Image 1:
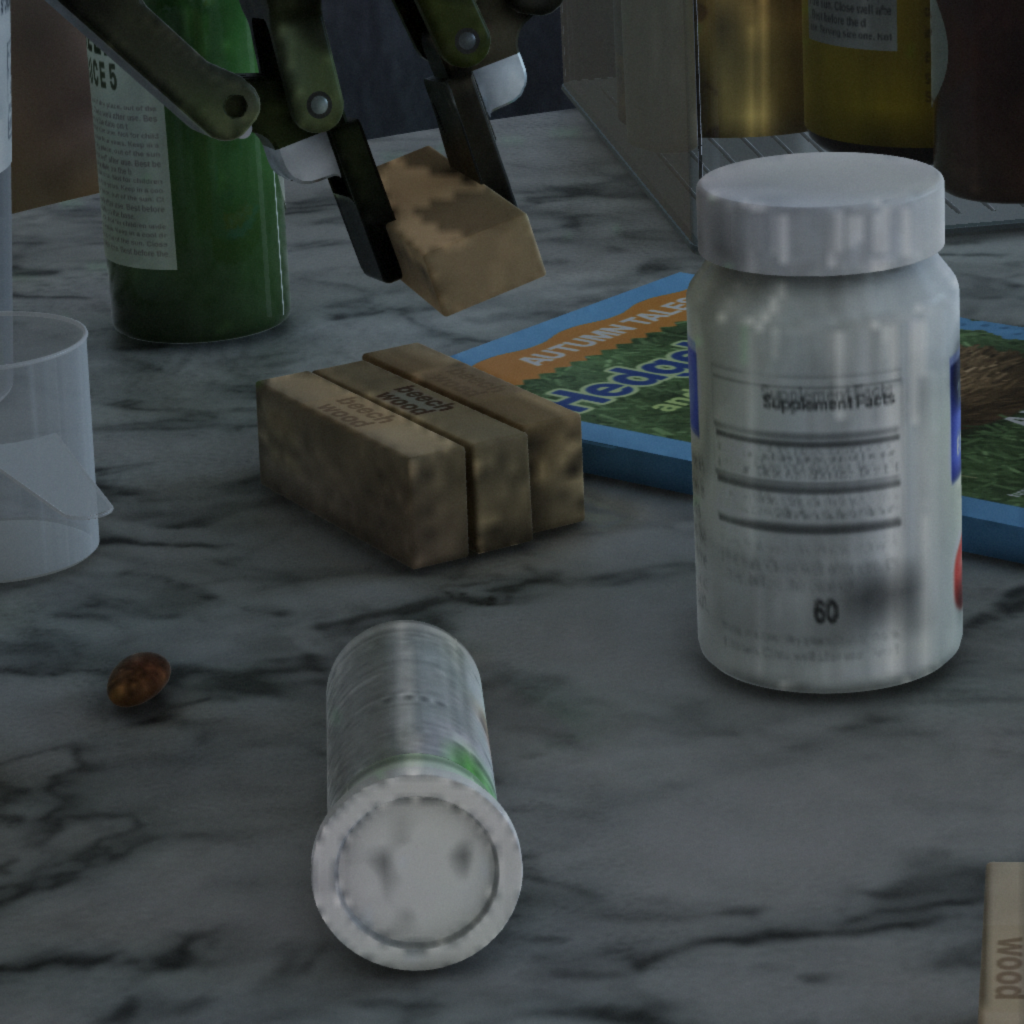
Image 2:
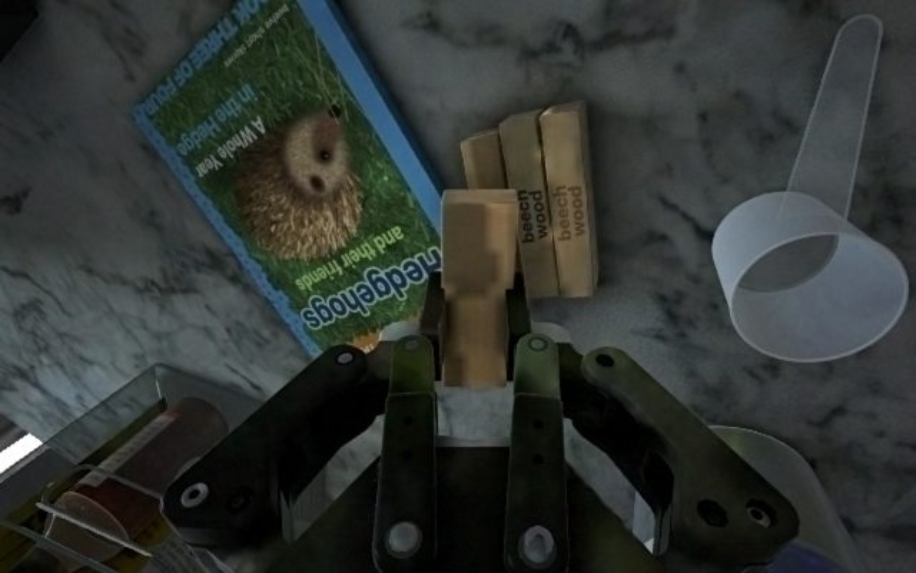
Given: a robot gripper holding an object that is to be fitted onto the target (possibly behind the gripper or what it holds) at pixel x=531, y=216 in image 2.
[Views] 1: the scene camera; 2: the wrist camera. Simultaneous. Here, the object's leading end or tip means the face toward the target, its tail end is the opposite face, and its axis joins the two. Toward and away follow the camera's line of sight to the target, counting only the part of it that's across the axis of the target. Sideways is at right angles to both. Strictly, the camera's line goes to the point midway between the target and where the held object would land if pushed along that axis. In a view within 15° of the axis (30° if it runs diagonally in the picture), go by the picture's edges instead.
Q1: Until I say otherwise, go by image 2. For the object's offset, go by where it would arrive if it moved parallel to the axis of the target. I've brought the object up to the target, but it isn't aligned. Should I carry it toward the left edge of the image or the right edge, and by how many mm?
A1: The right edge, 6 mm
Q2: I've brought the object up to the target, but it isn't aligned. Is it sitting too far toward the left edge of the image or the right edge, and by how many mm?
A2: The left edge, 6 mm
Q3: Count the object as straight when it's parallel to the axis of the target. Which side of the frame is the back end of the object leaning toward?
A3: Right
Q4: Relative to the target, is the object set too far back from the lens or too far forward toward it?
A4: Too far back from the lens, 25 mm.
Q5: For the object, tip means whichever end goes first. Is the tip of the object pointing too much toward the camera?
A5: No
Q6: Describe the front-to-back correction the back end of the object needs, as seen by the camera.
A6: Leaning away from the camera
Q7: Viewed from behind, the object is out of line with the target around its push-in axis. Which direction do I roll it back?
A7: Counterclockwise
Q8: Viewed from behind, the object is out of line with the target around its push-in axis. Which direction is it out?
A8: Clockwise
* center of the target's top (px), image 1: (415, 400)
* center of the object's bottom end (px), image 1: (447, 259)
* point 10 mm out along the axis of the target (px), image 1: (412, 357)
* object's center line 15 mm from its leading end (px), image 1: (427, 199)
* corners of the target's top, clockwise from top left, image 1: (308, 370), (365, 358), (529, 431), (470, 445)
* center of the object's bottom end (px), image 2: (476, 284)
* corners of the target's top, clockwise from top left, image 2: (496, 124), (536, 117), (561, 297), (527, 299)
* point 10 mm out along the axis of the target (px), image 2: (527, 225)
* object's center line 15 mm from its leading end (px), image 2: (476, 304)
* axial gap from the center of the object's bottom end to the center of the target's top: 0.026 m
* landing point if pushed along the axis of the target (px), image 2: (492, 257)
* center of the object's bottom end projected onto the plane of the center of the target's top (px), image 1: (453, 368)
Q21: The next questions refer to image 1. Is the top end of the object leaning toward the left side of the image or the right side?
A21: Left side
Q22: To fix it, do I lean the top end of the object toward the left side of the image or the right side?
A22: Right side
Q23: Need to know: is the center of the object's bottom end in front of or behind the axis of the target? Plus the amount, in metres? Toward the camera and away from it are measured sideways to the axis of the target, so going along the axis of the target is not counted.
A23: behind, 0.024 m
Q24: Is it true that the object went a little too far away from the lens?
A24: Yes
